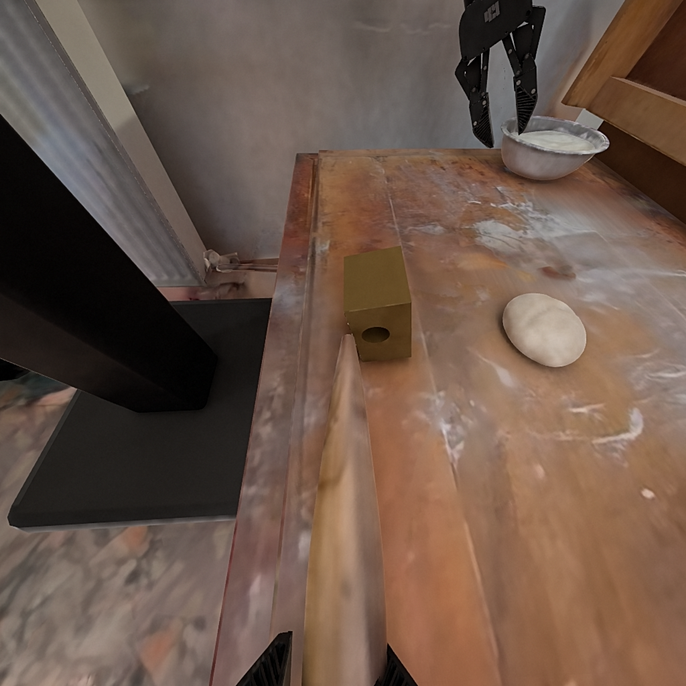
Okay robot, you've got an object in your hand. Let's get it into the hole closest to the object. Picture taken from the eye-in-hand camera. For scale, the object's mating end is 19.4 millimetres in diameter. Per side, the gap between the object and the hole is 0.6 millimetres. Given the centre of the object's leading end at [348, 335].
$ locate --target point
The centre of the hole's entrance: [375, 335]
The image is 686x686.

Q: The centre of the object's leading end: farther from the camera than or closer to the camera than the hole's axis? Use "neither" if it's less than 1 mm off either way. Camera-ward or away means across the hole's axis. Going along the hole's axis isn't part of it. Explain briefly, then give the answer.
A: Leading end at [348, 335], hole at [375, 335]
Gap along the axis ≈ 4.0 mm
Pushed straight in, it lands at [348, 331]
Its miss has a component of 5.3 px closer to the camera
Scale that way ≈ 0.79 px/mm
Offset = 5.3 / 0.79 = 6.7 mm
Answer: Closer
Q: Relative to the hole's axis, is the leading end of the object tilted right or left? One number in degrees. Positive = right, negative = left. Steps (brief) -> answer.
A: Leading end at [348, 335]
50 mm back along its center line: [347, 405]
If it were straight, that would be at [348, 405]
The difference has a component of 1.0 px left
At about 1.68 px/mm, that's 1.0 / 1.68 = 0.6 mm
Its back end leans asin(0.6 / 50) = 1° that way, so its leading end points right
Answer: +1
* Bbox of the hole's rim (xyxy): [361, 326, 389, 342]
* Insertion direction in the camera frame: [0.01, -0.85, 0.53]
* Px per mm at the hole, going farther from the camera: 0.8
